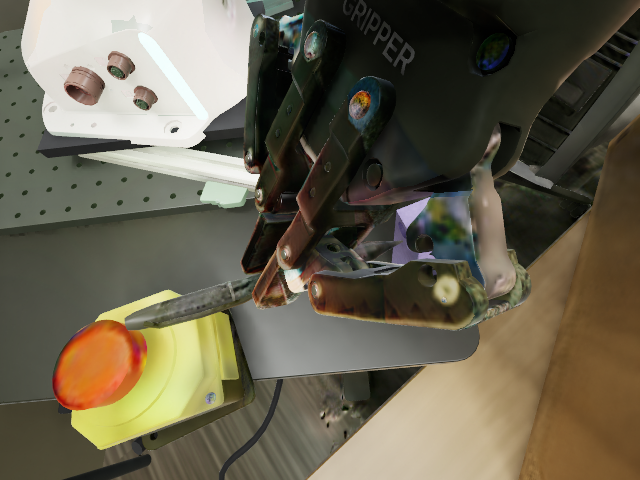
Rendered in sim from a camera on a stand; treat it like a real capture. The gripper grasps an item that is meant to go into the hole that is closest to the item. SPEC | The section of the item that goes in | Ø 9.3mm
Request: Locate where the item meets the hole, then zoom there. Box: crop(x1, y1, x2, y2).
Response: crop(350, 200, 450, 300)
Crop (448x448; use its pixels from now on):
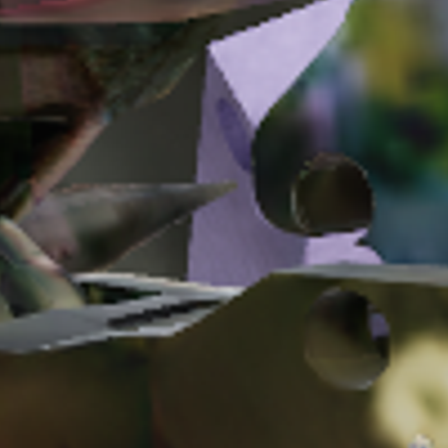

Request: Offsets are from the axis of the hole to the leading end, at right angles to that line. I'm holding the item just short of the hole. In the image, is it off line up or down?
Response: down

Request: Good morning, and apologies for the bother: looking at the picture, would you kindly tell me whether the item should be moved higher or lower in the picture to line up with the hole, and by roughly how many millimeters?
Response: Higher, by 6 mm

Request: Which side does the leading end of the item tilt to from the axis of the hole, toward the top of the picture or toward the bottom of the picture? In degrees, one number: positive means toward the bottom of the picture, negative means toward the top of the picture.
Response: 4.6

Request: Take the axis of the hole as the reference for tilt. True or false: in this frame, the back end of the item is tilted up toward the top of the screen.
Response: True

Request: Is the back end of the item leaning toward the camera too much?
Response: Yes

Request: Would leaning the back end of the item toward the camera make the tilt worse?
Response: Yes

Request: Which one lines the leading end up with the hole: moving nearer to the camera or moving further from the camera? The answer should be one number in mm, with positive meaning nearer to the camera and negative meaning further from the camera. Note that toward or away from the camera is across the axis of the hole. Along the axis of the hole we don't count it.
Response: -1
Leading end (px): (234, 184)
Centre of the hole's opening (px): (234, 135)
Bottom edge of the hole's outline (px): (250, 172)
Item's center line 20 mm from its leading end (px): (100, 224)
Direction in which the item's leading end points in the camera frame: [0.90, -0.24, 0.36]
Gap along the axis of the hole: 3 mm
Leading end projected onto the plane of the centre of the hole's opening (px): (254, 176)
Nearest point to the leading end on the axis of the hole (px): (214, 143)
